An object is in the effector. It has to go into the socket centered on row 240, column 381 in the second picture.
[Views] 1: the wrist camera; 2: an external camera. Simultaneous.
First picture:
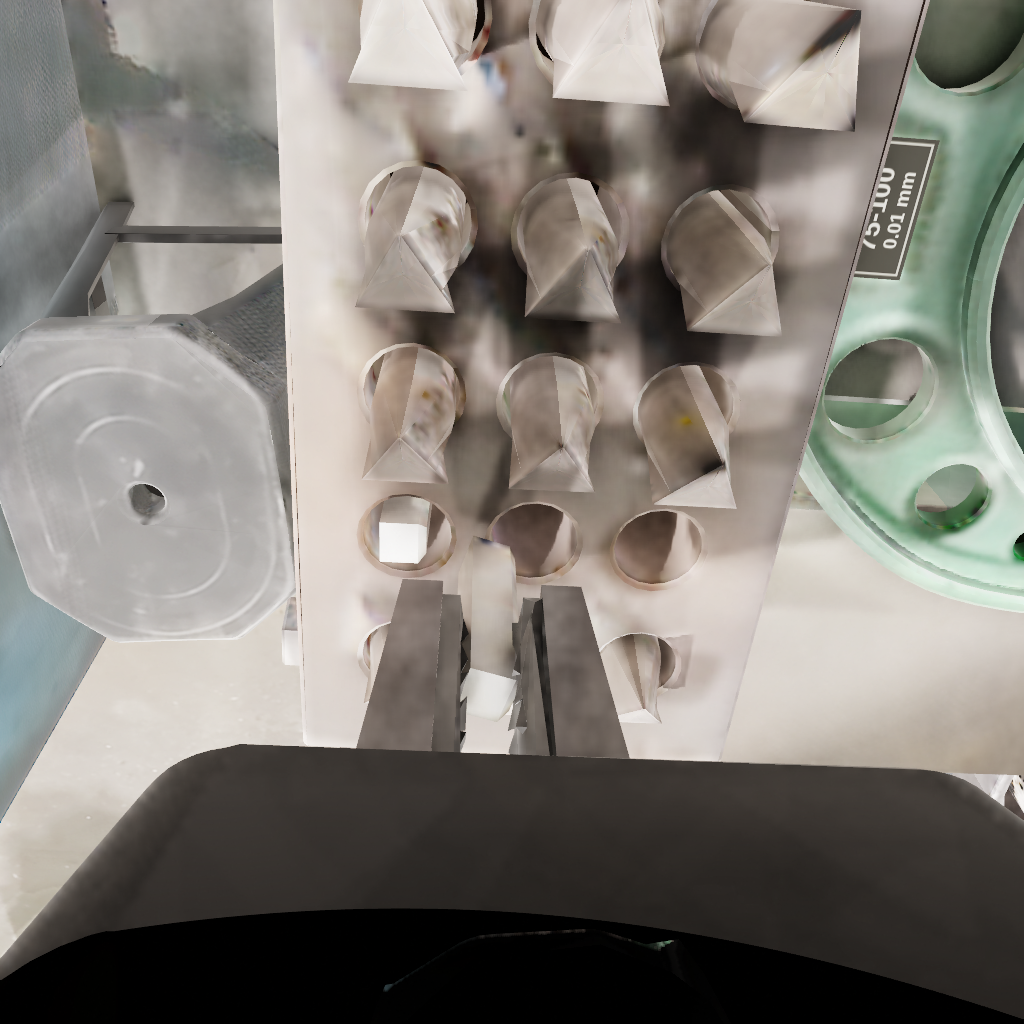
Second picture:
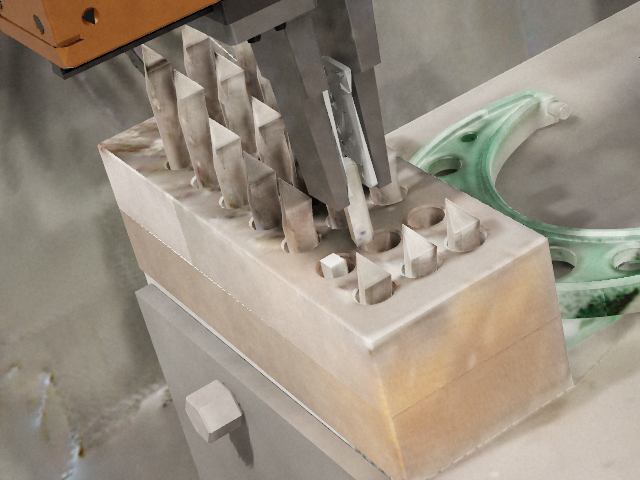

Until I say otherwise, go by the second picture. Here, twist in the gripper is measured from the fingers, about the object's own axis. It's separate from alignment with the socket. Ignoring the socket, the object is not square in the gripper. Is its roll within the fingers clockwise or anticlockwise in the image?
Clockwise

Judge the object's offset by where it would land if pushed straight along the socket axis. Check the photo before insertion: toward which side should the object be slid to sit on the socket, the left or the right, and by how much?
The right, 5.2 mm

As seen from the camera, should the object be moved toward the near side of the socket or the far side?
far
